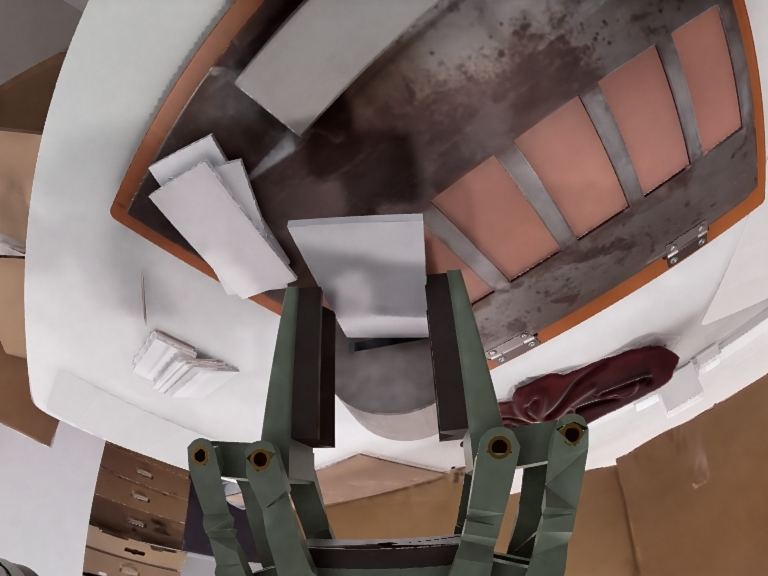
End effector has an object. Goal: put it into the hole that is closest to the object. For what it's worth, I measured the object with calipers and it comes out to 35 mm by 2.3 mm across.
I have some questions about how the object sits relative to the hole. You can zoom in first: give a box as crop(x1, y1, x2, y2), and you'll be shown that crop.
crop(230, 80, 550, 400)
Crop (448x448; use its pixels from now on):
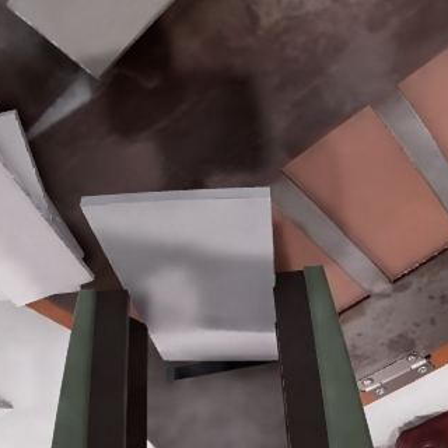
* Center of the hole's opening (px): [231, 363]
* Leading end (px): [220, 357]
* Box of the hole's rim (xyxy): [173, 345, 292, 380]
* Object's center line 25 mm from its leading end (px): [209, 320]
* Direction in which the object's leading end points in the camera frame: [0.12, 0.49, 0.86]
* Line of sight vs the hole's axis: 36°
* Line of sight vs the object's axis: 23°
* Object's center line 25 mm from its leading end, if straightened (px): [199, 305]
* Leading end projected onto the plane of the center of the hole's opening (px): [224, 366]
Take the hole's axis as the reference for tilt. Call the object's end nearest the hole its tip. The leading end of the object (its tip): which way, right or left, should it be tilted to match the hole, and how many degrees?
Right, 2°
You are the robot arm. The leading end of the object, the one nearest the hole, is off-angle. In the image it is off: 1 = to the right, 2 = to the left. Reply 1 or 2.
2
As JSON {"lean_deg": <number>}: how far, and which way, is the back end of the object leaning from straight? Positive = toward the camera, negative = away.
{"lean_deg": 13}
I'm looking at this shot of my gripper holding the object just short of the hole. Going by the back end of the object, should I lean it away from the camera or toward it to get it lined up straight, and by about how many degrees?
Away from the camera, 13°
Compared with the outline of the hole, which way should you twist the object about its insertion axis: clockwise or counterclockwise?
Twist it counterclockwise.
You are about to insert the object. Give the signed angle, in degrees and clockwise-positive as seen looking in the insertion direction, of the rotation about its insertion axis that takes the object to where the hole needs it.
-9°
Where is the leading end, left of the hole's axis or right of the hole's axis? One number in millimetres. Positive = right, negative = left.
-2.6
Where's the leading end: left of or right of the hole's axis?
Left
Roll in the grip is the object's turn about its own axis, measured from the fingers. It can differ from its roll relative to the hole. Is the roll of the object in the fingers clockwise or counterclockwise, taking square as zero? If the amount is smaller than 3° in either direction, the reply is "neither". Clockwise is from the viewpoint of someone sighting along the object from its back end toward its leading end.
Clockwise
